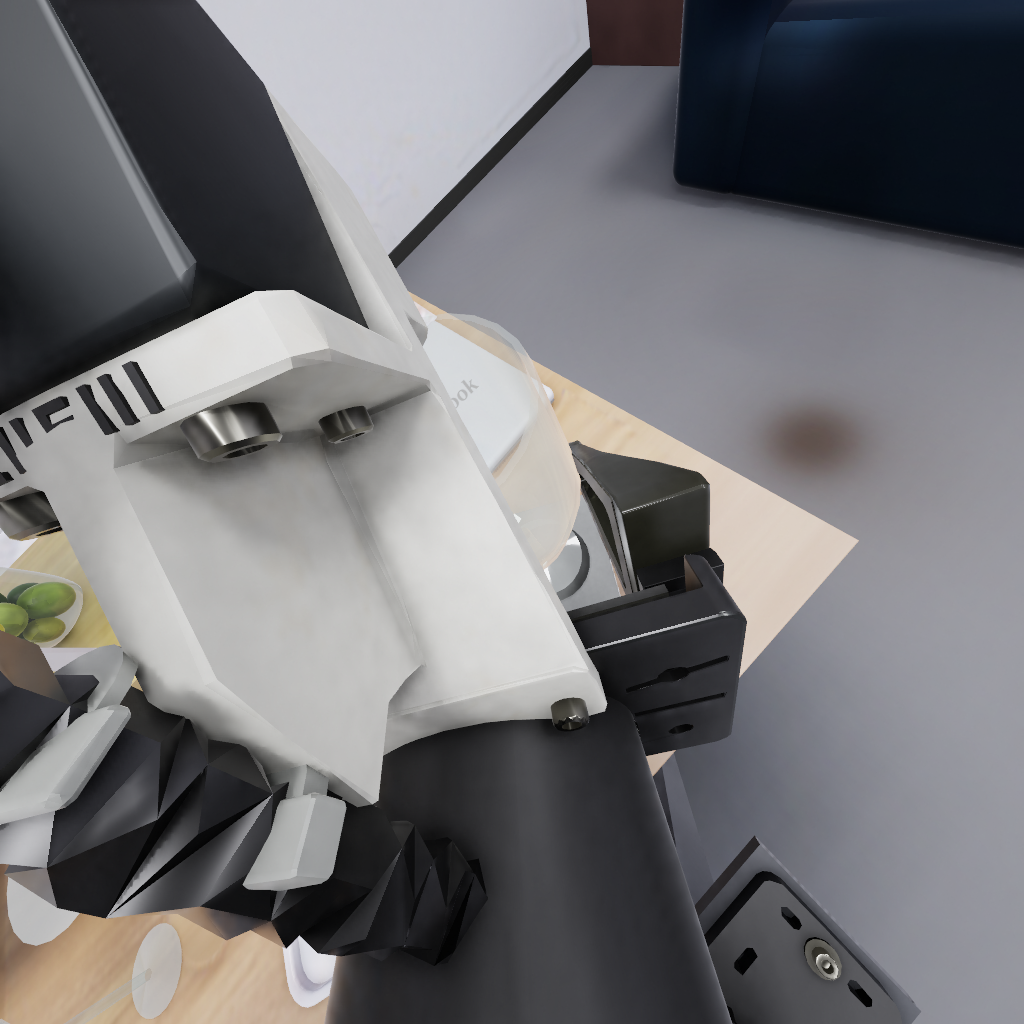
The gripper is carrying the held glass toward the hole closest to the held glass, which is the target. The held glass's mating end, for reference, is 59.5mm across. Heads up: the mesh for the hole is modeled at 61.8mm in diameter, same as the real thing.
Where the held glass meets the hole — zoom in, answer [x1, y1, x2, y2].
[470, 510, 620, 660]
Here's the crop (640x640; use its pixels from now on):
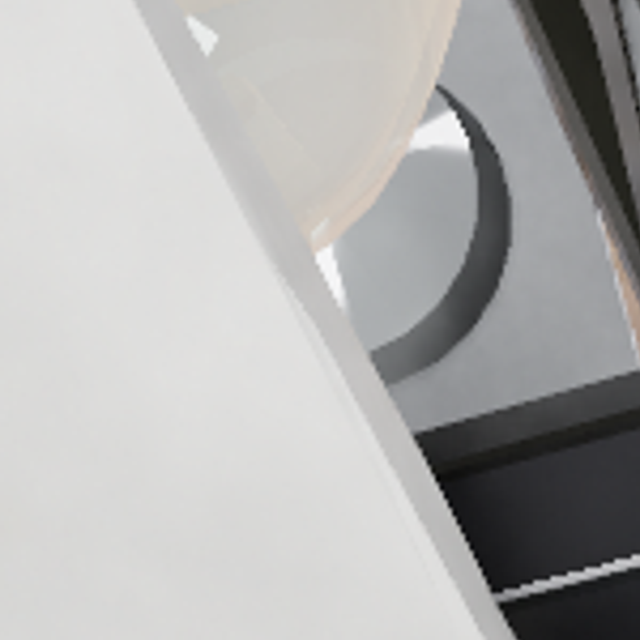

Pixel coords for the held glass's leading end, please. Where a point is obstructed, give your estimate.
(310, 194)

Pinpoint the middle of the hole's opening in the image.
(340, 219)

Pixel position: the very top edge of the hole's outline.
(334, 59)

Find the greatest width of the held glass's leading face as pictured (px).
330 px

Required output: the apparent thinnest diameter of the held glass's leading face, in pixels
321 px

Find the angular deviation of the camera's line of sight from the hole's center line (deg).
18°

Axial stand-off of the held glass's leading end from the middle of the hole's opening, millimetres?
Unclear from this far: probably 0 to 29 mm. A closer look would help.

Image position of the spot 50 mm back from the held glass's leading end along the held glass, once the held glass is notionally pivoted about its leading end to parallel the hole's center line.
(231, 120)

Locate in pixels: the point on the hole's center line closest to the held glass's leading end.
(333, 212)

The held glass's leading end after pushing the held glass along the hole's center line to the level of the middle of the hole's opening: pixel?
(318, 201)

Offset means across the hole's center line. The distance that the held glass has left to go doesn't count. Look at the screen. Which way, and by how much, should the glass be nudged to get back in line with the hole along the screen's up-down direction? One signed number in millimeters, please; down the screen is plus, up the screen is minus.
+4 mm

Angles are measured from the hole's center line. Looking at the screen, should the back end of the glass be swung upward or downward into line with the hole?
upward

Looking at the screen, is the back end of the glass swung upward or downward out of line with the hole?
downward

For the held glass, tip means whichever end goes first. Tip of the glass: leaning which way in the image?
Left

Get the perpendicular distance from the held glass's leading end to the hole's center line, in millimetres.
5 mm
